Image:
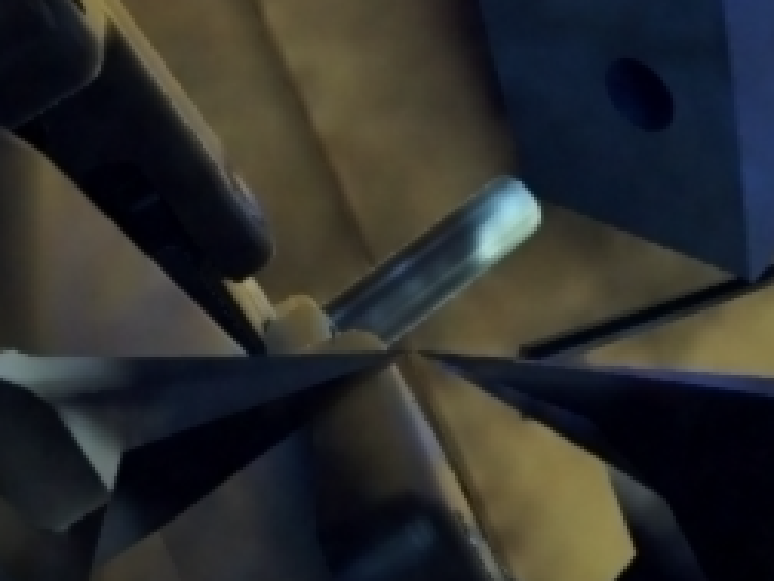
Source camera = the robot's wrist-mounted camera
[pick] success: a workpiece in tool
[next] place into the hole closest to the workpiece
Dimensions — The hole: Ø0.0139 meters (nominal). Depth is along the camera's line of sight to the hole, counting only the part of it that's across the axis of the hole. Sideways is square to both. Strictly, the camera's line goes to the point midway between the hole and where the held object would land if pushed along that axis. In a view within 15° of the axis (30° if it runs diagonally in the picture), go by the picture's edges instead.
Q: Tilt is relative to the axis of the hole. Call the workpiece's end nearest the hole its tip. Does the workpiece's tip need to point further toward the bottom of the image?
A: No

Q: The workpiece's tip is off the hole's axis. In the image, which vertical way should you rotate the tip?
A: Up

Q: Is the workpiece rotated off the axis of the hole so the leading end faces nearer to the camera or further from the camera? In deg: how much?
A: Further, 3.7 degrees

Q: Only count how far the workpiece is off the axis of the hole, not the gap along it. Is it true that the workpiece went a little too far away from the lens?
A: Yes

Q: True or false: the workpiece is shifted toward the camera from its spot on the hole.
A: False
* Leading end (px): (516, 203)
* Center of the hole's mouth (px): (639, 95)
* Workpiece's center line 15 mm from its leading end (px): (449, 255)
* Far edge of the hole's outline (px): (619, 112)
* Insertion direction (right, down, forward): [0.73, -0.58, 0.36]
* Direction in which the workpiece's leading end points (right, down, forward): [0.75, -0.52, 0.42]

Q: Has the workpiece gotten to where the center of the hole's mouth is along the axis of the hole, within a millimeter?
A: No
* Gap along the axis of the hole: 30.5 mm
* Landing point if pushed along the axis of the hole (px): (633, 100)
